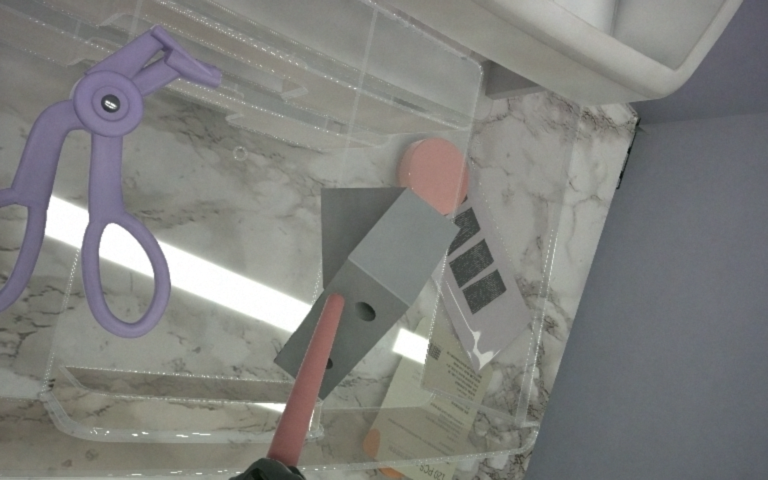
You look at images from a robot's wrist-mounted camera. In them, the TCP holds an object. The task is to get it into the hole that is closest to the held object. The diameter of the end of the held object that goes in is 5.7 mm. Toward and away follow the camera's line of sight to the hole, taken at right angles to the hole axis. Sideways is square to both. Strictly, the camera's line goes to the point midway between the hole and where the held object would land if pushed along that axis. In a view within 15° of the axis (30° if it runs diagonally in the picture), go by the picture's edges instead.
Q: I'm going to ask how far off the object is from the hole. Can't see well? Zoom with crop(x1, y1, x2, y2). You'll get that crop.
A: crop(230, 210, 410, 390)
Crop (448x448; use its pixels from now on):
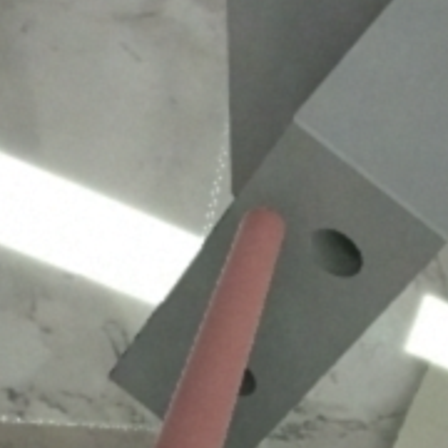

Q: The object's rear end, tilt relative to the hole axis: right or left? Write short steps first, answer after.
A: Leading end at x=265, y=219
20 mm back along its center line: x=216, y=363
If it were straight, that would be at x=167, y=341
The difference has a component of 52.9 px right
At about 10.3 px/mm, that's 52.9 / 10.3 = 5.1 mm
Its rear end leans asin(5.1 / 20) = 15° that way, so its leading end points left
Answer: Right

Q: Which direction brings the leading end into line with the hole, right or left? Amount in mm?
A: Right, 8.2 mm

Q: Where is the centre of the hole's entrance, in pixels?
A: x=334, y=253

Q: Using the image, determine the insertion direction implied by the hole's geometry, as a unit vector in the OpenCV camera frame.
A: [0.42, -0.52, 0.75]

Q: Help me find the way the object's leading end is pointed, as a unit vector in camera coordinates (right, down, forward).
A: [0.18, -0.63, 0.76]

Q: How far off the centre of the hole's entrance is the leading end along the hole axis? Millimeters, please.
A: 3.0 mm

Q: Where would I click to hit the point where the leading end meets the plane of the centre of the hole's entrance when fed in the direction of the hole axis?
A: x=278, y=202
